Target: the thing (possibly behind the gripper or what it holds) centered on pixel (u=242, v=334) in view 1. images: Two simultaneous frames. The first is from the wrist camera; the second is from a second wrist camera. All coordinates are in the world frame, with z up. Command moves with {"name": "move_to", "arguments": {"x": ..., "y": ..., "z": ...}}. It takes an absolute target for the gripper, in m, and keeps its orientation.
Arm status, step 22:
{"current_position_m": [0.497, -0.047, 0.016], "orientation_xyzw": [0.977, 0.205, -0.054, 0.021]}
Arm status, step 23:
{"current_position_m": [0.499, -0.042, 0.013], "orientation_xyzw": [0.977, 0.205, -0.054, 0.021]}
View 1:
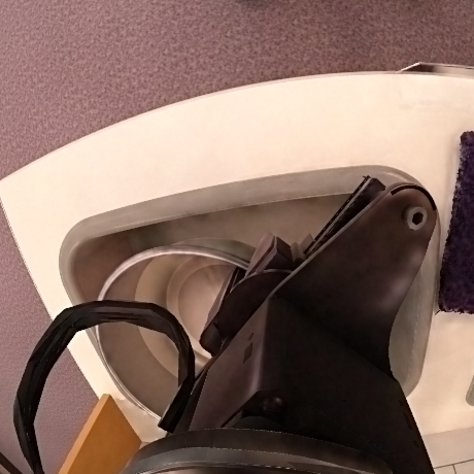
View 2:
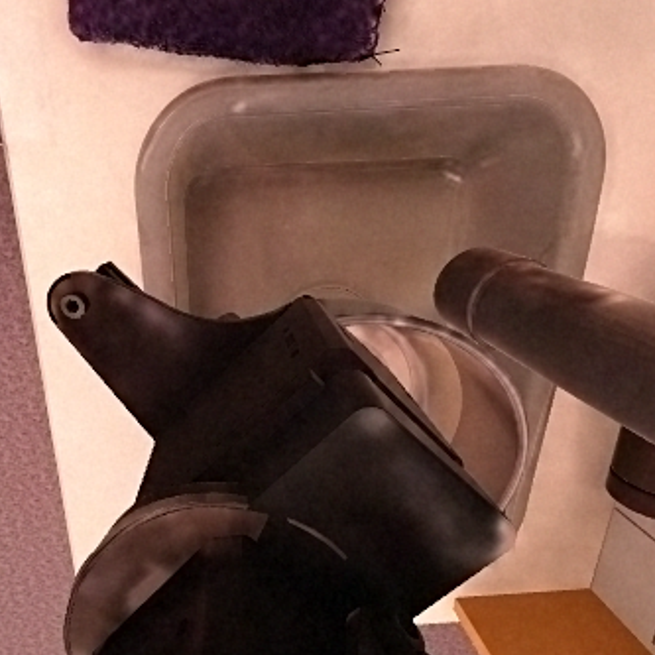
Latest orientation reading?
[0.977, 0.205, -0.054, 0.021]
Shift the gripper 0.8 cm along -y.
{"name": "move_to", "arguments": {"x": 0.499, "y": -0.050, "z": 0.013}}
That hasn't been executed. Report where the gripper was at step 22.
[0.497, -0.047, 0.016]
